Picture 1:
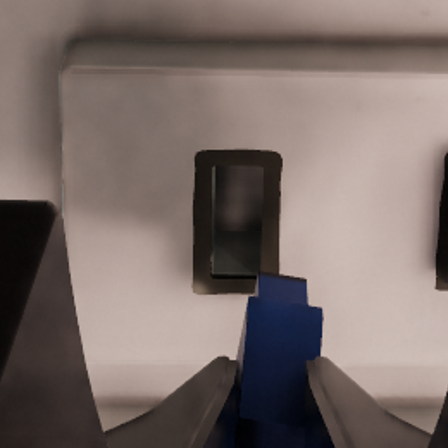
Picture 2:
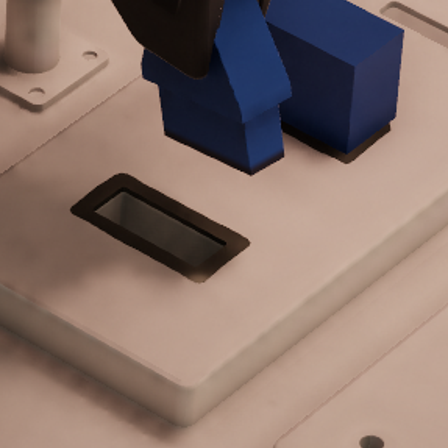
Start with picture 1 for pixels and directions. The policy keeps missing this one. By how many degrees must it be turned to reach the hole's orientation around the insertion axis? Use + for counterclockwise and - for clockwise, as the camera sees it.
9°
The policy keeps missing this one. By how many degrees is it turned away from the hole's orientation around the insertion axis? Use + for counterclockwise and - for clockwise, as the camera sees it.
-9°
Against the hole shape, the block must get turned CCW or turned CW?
CCW
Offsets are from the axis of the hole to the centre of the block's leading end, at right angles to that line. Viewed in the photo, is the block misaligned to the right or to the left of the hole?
Right
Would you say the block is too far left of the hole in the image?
No
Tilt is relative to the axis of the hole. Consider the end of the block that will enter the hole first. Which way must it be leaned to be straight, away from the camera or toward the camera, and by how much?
Toward the camera, 13°
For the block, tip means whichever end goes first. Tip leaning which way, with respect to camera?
Away from the camera.
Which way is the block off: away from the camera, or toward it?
away
